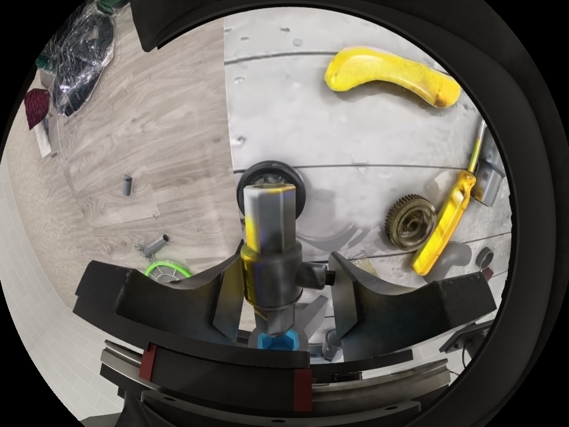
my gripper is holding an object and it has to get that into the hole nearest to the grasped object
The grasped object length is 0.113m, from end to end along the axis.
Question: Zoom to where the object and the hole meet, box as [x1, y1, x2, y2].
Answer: [160, 160, 390, 390]
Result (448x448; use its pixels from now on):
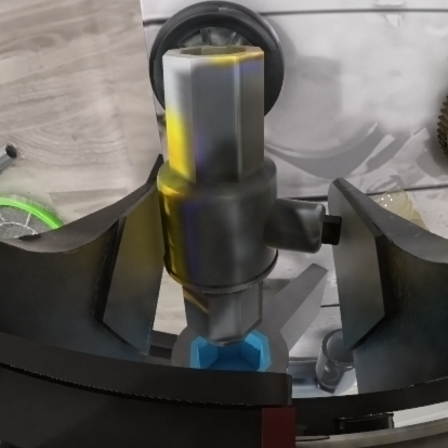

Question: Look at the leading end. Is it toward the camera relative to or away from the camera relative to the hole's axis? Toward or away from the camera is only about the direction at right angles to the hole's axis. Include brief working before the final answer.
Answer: Leading end at (225, 327), hole at (230, 354)
Gap along the axis ≈ 27.1 mm
Pushed straight in, it lands at (226, 359)
Its miss has a component of 4.9 px toward the camera
Scale that way ≈ 1.71 px/mm
Offset = 4.9 / 1.71 = 2.9 mm
Answer: Toward

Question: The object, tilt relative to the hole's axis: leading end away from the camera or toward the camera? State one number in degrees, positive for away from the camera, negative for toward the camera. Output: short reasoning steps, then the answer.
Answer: Leading end at (225, 327)
50 mm back along its center line: (220, 230)
If it were straight, that would be at (222, 243)
The difference has a component of 14.1 px away from the camera
At about 1.88 px/mm, that's 14.1 / 1.88 = 7.5 mm
Its rear end leans asin(7.5 / 50) = 9° that way, so its leading end points toward the camera
Answer: -9
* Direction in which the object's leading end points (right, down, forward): [0.01, 0.97, 0.23]
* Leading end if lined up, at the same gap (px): (229, 322)
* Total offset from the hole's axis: 3.4 mm
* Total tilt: 9°
